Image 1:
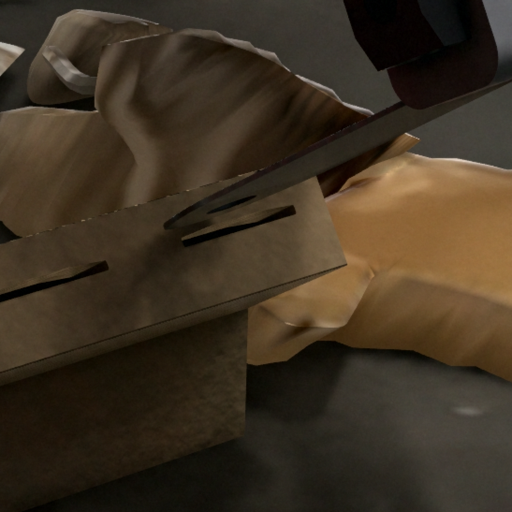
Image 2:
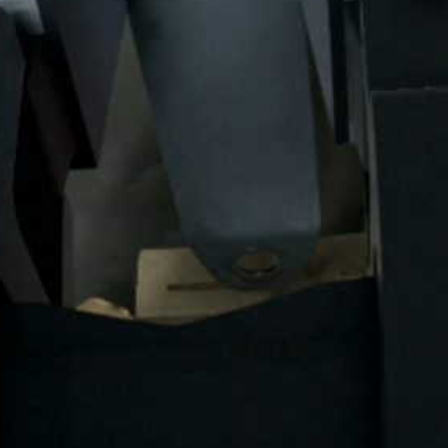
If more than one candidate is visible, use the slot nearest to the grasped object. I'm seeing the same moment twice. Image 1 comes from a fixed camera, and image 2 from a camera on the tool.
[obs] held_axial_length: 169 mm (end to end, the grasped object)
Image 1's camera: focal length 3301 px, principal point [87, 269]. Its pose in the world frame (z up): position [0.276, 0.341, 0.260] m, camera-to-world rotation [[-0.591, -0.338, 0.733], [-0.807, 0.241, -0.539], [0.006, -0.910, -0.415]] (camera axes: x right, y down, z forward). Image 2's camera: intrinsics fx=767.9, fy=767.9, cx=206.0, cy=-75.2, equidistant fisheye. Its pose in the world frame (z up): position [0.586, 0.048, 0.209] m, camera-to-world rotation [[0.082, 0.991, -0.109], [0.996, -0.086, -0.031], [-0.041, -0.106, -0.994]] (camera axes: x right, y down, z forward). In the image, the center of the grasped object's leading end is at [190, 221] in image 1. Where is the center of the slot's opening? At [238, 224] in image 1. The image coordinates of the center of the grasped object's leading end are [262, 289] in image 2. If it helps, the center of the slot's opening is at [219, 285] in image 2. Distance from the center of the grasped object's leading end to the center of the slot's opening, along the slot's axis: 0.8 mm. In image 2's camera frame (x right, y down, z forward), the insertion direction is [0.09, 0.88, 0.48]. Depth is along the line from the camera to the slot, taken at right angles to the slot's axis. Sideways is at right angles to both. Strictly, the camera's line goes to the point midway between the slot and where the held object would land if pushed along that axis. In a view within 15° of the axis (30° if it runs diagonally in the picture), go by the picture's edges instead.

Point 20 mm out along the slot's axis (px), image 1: [308, 191]
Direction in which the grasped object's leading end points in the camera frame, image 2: [0.14, 0.87, 0.48]
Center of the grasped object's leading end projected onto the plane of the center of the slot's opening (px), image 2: [263, 291]
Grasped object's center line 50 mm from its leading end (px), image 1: [383, 127]
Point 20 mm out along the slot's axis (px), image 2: [211, 228]

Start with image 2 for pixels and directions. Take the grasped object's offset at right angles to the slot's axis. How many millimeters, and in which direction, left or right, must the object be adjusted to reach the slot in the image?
8.9 mm, left

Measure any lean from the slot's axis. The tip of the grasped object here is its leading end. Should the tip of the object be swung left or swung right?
It should be swung left.
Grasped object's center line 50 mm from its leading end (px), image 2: [234, 124]

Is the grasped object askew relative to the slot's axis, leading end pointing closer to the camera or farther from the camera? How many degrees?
0 degrees

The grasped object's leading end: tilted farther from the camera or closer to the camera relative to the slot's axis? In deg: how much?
0 degrees

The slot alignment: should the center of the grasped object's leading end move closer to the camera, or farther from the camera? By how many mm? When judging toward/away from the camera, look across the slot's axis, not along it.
Farther, 2.9 mm

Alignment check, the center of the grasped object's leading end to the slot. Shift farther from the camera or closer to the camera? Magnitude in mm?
Farther, 2.9 mm
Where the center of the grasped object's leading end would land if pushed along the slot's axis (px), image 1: [188, 222]

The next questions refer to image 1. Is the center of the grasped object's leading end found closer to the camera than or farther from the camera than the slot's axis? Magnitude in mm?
Closer, 8.6 mm
